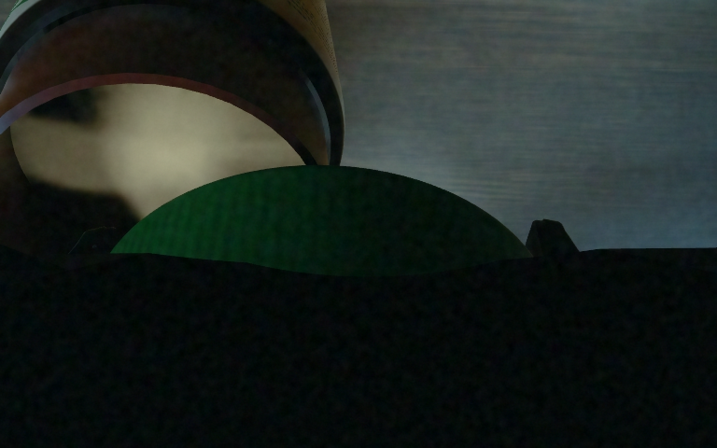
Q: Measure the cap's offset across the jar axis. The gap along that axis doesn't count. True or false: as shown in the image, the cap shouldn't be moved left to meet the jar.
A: False
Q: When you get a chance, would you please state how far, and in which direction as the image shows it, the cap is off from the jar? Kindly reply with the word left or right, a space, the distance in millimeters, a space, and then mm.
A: right 26.3 mm
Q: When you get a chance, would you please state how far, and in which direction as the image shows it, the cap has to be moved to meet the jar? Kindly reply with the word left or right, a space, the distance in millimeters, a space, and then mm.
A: left 26.3 mm
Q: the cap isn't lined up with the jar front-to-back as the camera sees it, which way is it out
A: back, away from the camera
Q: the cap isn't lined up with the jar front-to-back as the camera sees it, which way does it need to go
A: forward, toward the camera
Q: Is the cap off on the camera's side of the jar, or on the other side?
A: the other side
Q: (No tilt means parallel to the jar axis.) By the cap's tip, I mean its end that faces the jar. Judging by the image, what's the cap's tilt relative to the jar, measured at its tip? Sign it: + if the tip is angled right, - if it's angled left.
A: 5°
